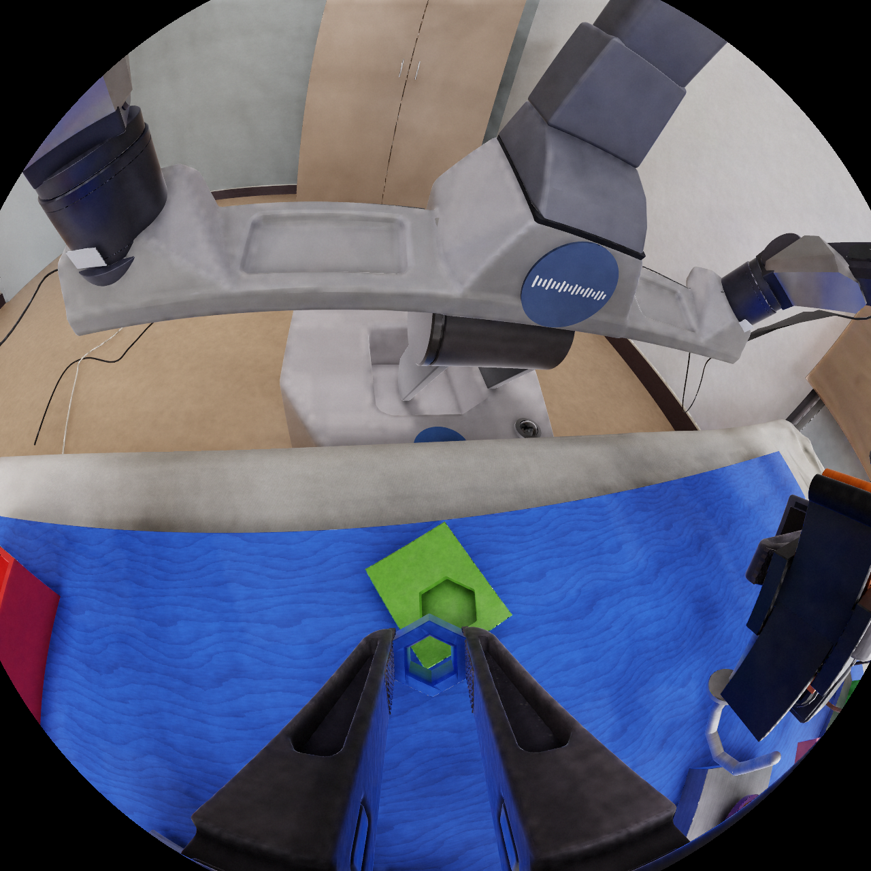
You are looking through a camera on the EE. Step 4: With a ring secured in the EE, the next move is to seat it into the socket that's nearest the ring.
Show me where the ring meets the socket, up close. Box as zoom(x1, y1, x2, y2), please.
zoom(270, 510, 530, 770)
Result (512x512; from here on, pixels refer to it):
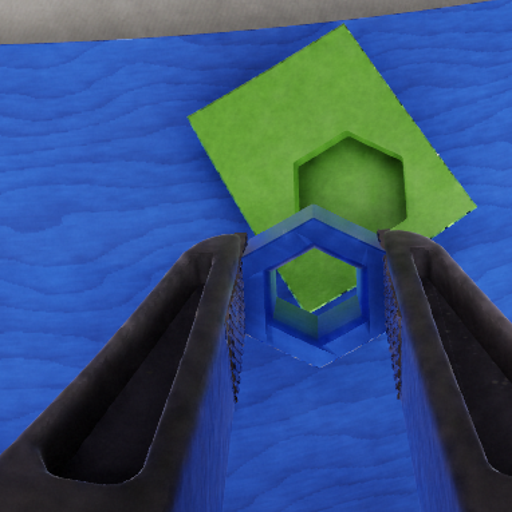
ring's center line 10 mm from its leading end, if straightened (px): (307, 275)

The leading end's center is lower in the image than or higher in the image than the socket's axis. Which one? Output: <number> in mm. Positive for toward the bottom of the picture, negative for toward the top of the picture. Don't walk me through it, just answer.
15.8

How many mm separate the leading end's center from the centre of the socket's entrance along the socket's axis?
Can't tell exactly when looking along the axis: probably 24 to 38 mm. A side view would help.

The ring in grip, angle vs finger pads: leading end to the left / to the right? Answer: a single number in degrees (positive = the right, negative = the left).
0

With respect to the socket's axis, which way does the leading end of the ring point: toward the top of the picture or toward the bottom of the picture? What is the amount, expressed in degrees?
14° up
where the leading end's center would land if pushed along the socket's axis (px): (332, 268)
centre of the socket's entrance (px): (349, 190)
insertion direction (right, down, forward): [0.10, 0.56, 0.82]
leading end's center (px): (315, 273)
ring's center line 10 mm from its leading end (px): (316, 292)
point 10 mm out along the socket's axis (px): (345, 186)
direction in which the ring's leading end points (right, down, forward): [-0.02, 0.35, 0.94]

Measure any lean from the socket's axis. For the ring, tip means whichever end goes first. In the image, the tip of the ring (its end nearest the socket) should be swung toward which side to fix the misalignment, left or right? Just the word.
right

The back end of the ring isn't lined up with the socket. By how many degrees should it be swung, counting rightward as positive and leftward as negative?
-6°
